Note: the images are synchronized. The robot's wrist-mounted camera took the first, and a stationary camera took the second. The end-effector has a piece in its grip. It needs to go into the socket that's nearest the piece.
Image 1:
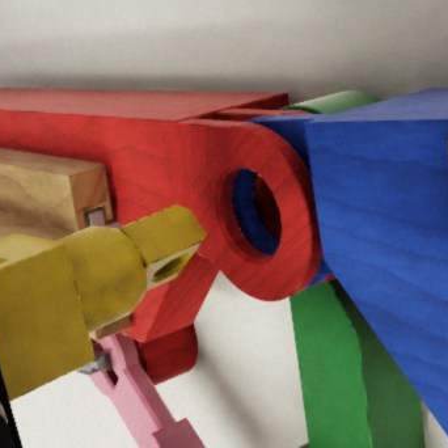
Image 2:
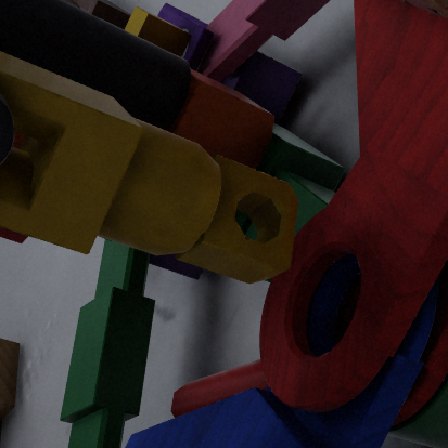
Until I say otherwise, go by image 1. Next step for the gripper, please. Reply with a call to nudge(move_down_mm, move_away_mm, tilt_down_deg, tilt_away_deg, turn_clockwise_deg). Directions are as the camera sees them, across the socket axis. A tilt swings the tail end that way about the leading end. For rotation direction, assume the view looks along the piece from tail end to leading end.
nudge(-0.5, -7.2, -4, 1, 0)
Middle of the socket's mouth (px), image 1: (246, 215)
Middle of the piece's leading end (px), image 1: (188, 236)
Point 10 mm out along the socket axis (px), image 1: (206, 228)
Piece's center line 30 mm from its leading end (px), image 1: (61, 291)
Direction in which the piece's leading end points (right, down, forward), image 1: [0.81, -0.32, 0.49]
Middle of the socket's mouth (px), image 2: (321, 299)
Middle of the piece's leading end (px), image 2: (285, 239)
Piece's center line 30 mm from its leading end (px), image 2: (110, 175)
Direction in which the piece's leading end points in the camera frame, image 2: [0.81, 0.33, 0.48]
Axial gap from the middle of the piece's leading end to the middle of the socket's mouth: 10 mm
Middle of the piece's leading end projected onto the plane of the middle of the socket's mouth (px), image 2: (333, 258)
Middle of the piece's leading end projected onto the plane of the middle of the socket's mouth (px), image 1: (227, 223)

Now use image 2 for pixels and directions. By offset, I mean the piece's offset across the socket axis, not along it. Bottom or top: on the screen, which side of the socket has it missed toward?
top

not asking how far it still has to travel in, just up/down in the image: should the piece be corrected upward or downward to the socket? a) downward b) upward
a
